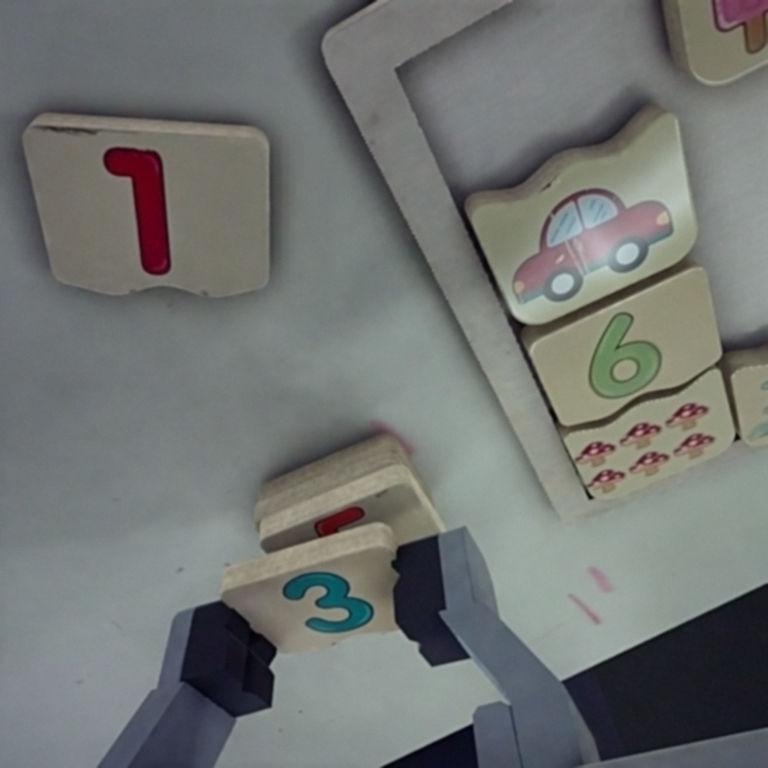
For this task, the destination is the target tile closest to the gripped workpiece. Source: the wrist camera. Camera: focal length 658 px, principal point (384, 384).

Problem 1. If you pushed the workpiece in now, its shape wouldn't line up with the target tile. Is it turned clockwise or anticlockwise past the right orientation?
It's turned clockwise past it.
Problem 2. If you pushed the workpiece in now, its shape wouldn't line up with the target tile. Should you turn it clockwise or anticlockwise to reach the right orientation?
Turn it anticlockwise.
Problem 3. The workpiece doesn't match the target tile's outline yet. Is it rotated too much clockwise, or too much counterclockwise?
It's rotated too much clockwise.
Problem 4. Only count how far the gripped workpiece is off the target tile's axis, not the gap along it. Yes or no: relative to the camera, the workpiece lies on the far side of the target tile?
No
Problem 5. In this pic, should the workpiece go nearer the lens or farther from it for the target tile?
Farther
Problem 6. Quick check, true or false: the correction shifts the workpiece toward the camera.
False
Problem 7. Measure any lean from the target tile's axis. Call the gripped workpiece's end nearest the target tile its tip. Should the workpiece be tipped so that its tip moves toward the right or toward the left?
Its tip should move toward the left.
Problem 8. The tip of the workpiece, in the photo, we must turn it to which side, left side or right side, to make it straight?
left
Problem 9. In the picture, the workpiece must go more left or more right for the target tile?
More right
